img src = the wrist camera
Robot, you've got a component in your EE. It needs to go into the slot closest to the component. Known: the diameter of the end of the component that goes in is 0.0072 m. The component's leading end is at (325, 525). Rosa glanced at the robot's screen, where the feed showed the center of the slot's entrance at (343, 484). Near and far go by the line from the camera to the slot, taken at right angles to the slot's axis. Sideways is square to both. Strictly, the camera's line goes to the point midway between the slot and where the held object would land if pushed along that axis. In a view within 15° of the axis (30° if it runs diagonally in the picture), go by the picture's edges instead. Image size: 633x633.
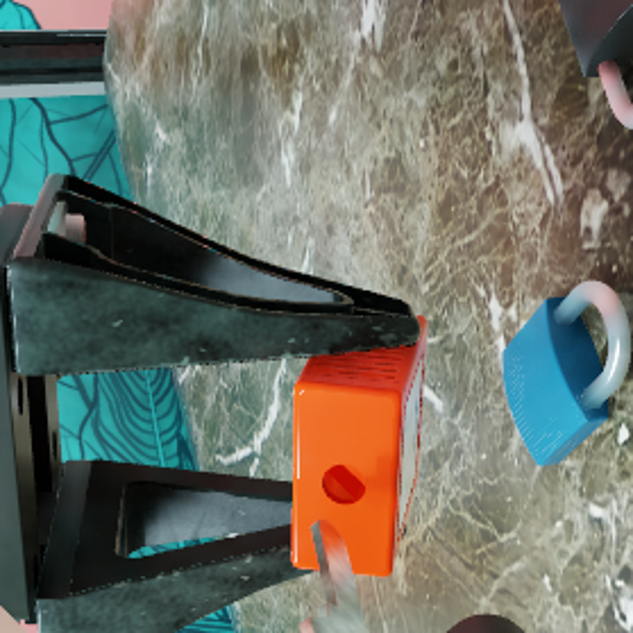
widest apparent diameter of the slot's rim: 45 px
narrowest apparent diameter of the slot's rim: 40 px
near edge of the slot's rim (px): (351, 465)
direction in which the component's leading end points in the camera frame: [-0.19, -0.57, 0.80]
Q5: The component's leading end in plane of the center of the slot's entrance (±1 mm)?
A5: no
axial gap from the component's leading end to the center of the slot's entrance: 11.5 mm
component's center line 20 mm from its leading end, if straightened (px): (305, 579)
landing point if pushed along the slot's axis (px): (336, 498)
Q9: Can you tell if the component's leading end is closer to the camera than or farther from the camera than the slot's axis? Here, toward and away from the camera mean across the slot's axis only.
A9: farther
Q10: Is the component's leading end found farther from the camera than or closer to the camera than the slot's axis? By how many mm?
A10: 3.4 mm farther
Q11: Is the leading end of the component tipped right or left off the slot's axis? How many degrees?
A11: 18 deg left
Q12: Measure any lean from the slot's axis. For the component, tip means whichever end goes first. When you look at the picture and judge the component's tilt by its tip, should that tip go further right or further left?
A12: The tip should go further right.
